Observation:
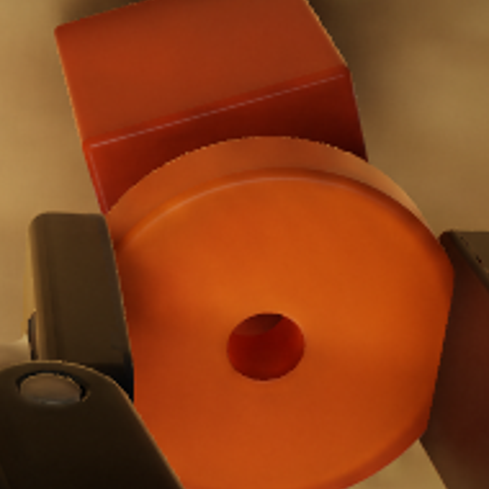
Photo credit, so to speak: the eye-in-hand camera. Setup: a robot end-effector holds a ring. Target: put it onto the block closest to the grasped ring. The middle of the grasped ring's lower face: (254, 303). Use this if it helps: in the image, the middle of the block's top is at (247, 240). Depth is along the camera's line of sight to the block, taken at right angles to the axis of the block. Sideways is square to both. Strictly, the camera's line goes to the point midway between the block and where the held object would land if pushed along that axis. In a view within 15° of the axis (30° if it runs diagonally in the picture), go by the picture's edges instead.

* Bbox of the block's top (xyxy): [79, 65, 405, 395]
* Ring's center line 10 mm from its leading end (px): (270, 348)
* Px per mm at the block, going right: 9.6
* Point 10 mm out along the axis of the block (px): (267, 288)
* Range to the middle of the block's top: 18.3 cm
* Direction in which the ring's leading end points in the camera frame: [0.07, -0.41, 0.91]
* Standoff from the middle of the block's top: 9.3 mm
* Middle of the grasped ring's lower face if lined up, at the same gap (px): (266, 284)
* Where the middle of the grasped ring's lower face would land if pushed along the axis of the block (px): (236, 258)

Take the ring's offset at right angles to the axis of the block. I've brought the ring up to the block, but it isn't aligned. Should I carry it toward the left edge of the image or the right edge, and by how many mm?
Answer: The right edge, 1.8 mm

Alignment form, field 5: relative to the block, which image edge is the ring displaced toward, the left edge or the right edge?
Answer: Left edge

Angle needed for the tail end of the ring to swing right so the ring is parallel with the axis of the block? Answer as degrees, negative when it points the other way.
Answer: 1

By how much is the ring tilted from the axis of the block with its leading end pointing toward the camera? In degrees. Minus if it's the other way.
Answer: -7

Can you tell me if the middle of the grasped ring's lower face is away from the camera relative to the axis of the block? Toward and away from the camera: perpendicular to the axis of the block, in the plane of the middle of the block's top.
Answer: Yes

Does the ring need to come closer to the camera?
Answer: Yes.
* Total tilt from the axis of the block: 7 degrees
